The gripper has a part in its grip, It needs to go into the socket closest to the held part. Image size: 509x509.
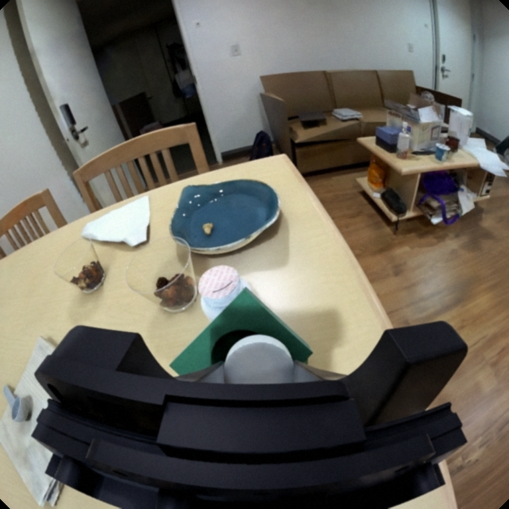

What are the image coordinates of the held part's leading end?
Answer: [258, 366]
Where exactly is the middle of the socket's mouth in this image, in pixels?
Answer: [242, 360]
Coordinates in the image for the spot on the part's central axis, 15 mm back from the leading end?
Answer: [259, 374]
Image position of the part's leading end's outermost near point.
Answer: [262, 334]
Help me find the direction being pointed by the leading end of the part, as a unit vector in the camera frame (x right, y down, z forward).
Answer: [0.00, 0.09, 1.00]
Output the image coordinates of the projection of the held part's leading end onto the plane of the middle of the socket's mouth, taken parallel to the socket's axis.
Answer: [258, 359]
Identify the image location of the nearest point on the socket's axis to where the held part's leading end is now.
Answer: [241, 366]
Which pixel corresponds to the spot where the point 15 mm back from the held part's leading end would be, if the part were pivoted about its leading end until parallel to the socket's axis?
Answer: [258, 375]
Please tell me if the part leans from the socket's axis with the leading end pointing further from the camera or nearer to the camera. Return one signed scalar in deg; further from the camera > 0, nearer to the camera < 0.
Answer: 3.0
